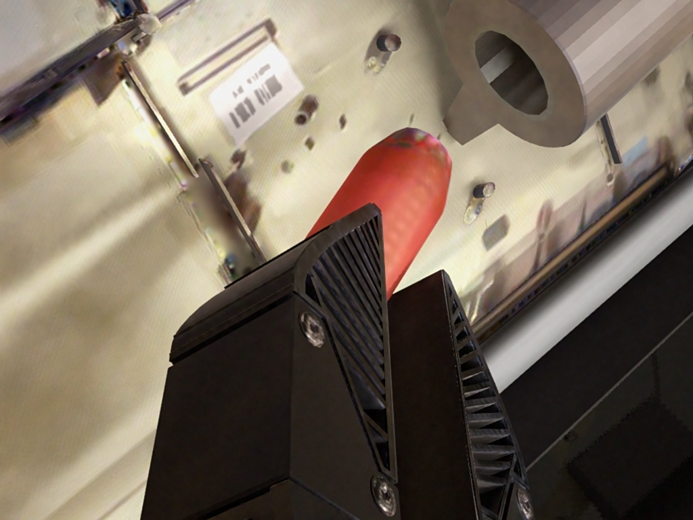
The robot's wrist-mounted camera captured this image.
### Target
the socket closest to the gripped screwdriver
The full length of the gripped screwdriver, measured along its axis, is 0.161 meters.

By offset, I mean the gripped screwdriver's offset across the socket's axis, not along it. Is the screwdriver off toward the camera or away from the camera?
toward the camera

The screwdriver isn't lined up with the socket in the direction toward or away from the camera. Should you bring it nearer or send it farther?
Farther

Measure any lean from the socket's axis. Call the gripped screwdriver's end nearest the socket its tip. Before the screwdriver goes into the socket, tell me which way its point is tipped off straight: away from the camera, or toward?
Away

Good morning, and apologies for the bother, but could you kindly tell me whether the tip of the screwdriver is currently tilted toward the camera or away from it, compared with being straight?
Away

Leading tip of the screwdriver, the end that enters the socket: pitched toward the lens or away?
Away

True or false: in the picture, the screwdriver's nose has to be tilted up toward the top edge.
False

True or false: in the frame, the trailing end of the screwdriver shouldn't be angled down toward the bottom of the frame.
True

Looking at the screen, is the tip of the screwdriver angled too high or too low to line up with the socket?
Too high
